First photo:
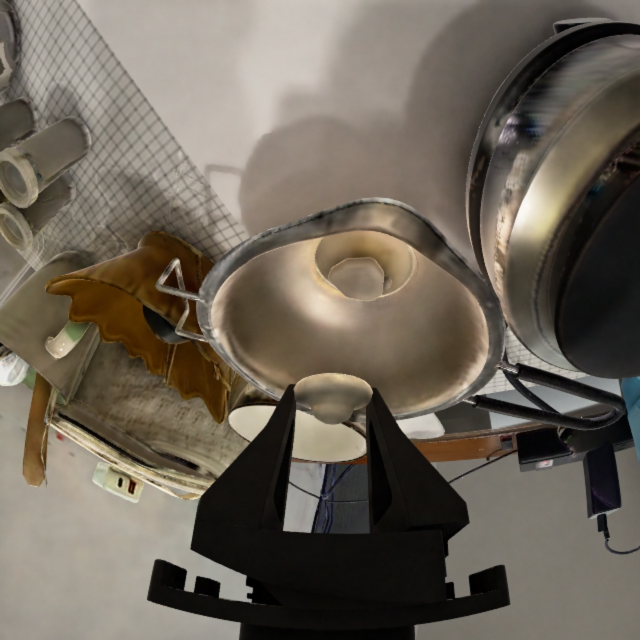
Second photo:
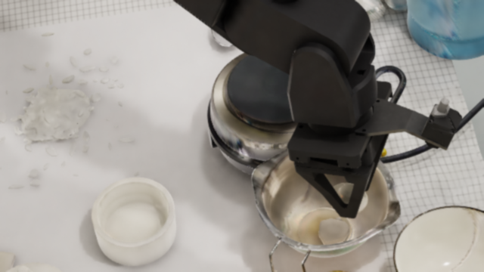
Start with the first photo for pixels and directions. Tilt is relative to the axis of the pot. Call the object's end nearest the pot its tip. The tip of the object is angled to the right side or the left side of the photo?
It is angled to the left side.

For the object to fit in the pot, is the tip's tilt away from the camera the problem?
No

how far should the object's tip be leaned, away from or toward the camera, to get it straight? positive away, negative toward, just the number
+5.5°

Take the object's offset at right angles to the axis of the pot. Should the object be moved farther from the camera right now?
No

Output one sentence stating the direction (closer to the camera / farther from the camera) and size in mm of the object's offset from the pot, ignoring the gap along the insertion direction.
The object is 22.4 mm farther from the camera.

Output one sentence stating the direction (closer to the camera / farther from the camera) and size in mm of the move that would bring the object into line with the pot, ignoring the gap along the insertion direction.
Move it 22.4 mm closer to the camera.

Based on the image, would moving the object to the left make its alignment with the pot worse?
Yes

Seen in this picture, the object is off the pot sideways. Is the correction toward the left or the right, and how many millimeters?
Toward the right, 4.3 mm
